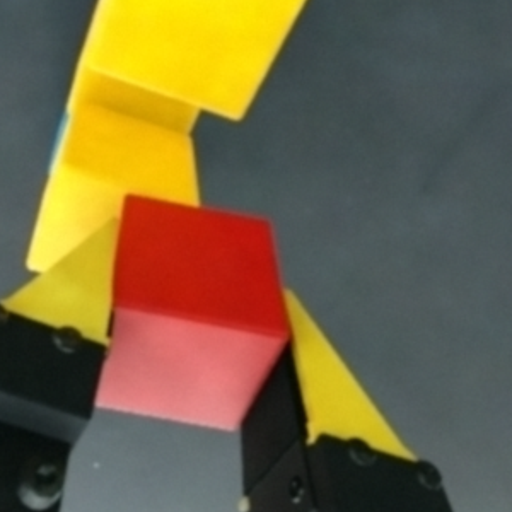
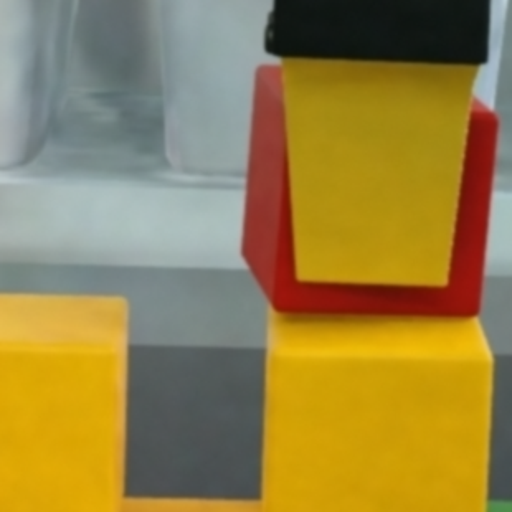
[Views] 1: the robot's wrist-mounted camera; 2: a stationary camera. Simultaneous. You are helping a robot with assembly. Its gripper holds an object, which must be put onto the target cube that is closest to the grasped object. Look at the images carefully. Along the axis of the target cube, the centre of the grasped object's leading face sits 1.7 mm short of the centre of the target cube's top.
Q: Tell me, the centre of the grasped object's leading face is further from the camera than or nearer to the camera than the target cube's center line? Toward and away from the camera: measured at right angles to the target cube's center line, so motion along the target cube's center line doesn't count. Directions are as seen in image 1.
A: further
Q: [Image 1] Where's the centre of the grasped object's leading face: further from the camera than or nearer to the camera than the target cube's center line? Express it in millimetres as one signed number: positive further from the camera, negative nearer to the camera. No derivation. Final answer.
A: 3
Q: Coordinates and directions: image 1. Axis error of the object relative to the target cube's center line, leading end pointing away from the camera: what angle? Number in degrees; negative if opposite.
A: -2
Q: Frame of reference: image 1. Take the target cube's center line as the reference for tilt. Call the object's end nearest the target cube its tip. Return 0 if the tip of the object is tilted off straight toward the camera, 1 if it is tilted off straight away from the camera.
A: 0
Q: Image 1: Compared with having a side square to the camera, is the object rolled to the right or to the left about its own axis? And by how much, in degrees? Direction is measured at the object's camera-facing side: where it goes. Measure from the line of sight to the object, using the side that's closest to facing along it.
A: 13 deg right
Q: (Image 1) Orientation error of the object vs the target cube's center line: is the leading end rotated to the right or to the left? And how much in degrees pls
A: 3 deg right
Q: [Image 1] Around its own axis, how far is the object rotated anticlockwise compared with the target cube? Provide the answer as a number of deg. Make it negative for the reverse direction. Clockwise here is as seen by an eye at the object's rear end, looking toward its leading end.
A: 9
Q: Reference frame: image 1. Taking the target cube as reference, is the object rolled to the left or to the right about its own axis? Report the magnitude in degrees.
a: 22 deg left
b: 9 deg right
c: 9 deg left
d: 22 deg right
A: c
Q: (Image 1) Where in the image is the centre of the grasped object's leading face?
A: (180, 257)
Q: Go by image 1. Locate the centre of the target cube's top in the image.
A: (109, 239)
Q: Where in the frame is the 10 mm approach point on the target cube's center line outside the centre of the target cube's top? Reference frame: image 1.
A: (106, 271)
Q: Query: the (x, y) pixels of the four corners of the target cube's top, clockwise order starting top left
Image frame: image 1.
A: (60, 163), (202, 207), (149, 303), (24, 269)
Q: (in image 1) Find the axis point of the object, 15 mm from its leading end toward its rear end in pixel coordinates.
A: (179, 309)
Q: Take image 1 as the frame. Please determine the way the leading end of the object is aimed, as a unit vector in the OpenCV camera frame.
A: [0.09, -0.62, 0.78]
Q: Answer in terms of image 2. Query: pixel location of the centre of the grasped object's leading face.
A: (356, 287)
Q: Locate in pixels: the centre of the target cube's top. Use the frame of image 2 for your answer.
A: (377, 325)
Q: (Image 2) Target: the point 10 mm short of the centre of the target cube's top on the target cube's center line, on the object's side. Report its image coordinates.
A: (379, 254)
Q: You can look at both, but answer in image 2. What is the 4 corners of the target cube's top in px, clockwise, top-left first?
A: (267, 297), (475, 302), (495, 354), (269, 349)
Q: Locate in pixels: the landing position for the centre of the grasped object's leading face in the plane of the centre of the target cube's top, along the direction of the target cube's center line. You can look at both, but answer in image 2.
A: (356, 298)
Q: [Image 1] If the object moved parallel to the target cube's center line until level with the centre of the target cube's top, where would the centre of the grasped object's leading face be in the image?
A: (180, 252)
